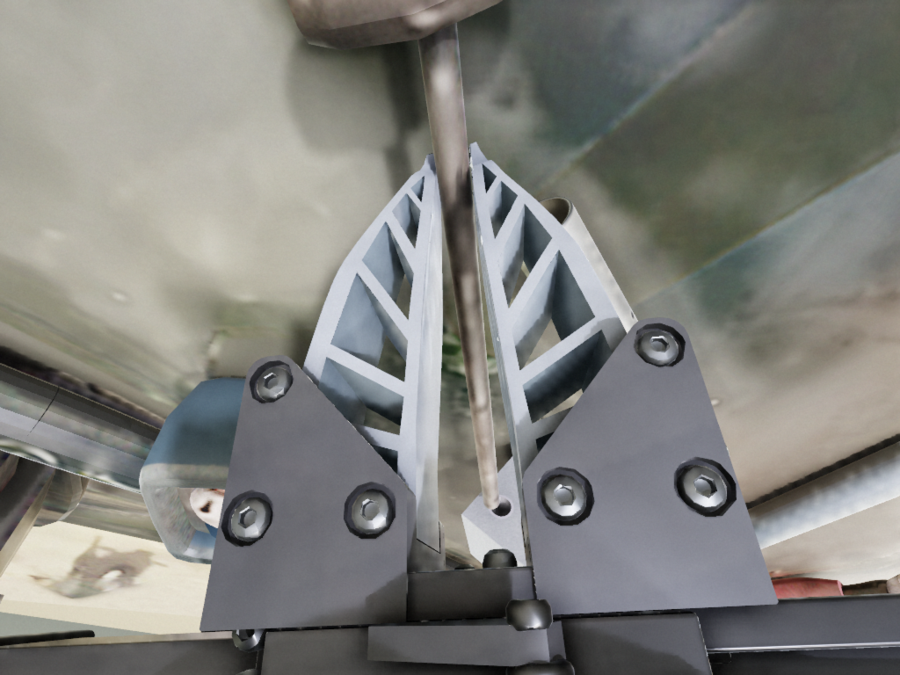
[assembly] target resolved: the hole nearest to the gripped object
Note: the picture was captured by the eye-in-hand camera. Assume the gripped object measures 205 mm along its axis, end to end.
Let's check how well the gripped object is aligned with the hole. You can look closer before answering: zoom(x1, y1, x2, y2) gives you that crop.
zoom(430, 460, 530, 560)
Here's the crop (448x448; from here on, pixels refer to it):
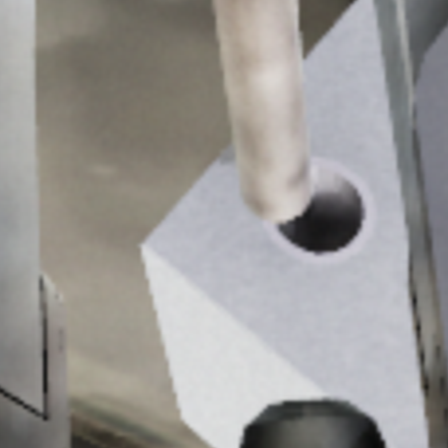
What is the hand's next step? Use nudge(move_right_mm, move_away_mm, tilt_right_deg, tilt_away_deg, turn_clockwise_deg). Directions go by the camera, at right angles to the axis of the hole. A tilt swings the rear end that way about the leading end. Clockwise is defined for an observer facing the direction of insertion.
nudge(3.8, 1.7, 0, -1, 0)
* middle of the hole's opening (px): [317, 209]
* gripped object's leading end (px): [277, 190]
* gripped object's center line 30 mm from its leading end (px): [254, 32]
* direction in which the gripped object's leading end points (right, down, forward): [0.13, 0.71, 0.69]
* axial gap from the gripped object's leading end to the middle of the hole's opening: 0.0085 m
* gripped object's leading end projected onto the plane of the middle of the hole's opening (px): [282, 229]
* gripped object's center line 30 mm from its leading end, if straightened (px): [256, 35]
